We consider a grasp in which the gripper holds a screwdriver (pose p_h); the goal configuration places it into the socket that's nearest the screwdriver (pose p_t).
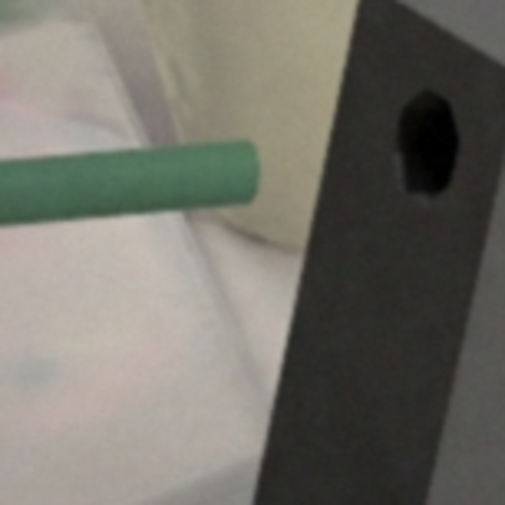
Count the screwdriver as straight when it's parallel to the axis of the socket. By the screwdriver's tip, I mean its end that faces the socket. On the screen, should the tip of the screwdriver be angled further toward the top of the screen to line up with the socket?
No

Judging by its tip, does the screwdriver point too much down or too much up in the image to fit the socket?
up

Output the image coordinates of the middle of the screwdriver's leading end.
(251, 172)

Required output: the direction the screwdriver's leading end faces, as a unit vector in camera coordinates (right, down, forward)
[0.83, -0.04, 0.56]

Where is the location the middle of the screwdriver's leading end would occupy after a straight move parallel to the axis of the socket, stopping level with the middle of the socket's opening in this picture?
(424, 169)

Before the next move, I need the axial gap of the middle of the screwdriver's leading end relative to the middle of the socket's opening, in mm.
16.9

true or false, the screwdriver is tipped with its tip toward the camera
true

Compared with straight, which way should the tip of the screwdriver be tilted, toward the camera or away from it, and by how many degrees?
Away from the camera, 8°

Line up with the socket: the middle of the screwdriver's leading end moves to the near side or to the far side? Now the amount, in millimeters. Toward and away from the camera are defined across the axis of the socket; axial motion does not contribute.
0.2 mm to the near side

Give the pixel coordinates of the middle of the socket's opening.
(425, 148)
